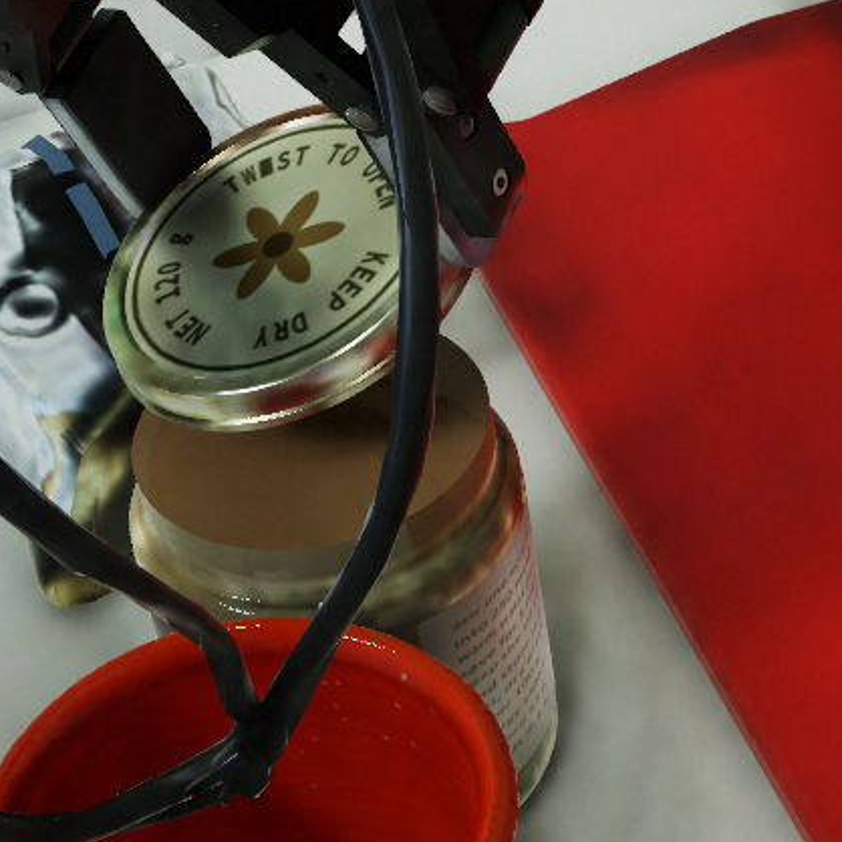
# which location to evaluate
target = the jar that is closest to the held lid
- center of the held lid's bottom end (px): [296, 274]
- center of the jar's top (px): [308, 426]
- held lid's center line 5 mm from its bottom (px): [285, 256]
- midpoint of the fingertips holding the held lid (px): [343, 224]
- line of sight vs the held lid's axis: 51 degrees
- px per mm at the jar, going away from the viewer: 3.4
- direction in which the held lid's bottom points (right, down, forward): [0.46, 0.58, 0.67]
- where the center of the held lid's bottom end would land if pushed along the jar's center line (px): [317, 377]
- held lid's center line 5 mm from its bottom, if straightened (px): [292, 253]
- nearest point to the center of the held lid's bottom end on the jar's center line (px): [286, 323]
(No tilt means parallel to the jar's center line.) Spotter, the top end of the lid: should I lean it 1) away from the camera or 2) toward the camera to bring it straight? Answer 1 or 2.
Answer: 1
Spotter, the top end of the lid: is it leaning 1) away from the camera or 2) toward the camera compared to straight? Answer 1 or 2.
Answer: 2
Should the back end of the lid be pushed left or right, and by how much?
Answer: Right, 16°
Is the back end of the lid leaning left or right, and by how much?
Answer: Left, 16°
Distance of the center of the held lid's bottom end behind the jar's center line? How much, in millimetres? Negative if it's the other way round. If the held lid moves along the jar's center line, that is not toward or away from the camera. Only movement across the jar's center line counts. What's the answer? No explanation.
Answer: 13.7
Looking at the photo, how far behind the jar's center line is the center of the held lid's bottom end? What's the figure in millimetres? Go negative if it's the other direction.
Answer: 13.7
